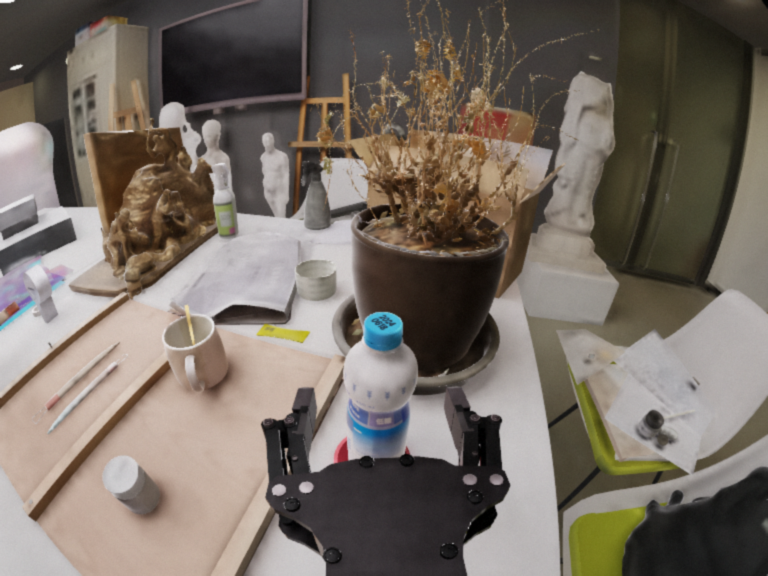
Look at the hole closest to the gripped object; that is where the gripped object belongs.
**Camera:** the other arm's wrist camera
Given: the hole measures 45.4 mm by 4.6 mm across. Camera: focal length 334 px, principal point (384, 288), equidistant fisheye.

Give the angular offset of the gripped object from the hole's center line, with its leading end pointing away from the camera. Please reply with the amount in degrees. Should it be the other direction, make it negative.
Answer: 0

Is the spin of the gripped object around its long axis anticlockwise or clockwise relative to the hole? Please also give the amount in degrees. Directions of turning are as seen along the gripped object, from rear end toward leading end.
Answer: 29 degrees clockwise

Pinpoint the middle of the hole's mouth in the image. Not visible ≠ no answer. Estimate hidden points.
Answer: (31, 289)

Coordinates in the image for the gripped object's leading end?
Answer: (31, 293)

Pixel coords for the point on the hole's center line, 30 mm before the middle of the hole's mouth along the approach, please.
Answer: (22, 295)

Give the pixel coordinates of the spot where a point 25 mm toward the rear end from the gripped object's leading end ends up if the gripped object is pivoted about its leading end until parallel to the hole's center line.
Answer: (24, 299)

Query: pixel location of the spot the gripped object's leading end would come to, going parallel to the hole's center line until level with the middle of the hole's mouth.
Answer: (32, 292)

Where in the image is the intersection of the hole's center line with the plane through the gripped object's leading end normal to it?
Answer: (30, 289)
